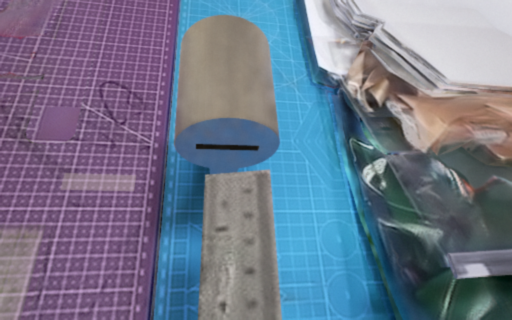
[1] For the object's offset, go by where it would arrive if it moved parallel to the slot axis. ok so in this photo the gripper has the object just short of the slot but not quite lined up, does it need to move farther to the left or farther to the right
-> farther to the left
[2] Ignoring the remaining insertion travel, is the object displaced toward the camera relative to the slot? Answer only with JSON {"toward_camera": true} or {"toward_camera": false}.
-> {"toward_camera": true}
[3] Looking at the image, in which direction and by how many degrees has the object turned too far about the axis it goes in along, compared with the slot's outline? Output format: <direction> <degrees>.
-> counterclockwise 14.2
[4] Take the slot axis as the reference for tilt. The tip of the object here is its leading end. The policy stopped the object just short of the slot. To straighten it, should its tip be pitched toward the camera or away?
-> Its tip should be pitched toward the camera.
